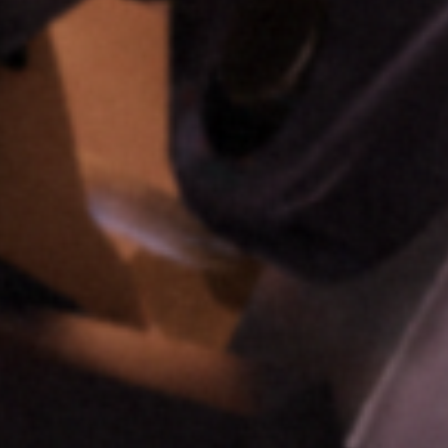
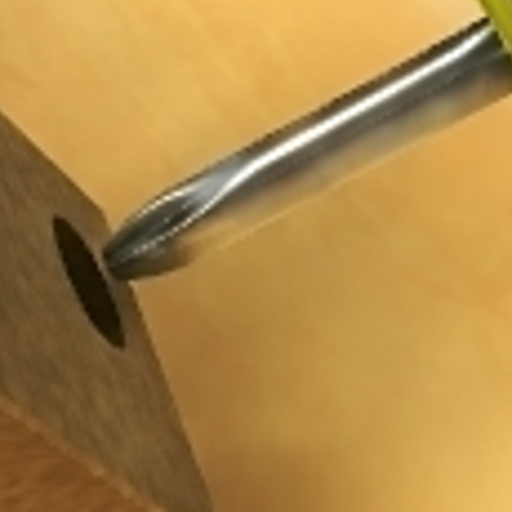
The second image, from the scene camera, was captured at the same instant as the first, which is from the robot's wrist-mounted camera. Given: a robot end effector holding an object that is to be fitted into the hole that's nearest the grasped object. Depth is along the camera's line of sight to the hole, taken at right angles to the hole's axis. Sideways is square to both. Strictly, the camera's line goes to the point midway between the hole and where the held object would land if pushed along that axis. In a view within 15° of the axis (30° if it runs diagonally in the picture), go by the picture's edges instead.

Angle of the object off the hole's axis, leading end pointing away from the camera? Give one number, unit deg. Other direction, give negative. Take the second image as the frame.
0

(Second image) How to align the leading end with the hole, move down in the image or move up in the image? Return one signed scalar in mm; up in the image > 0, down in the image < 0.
0
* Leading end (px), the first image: x=236, y=254
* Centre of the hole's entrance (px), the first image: x=248, y=256
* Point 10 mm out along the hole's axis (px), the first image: x=185, y=225
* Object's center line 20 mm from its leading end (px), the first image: x=104, y=193
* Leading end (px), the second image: x=108, y=266
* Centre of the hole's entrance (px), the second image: x=89, y=282
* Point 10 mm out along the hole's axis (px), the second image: x=195, y=229
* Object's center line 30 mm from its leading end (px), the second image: x=432, y=94
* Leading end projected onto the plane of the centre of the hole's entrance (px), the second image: x=85, y=277
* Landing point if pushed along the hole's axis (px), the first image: x=249, y=261
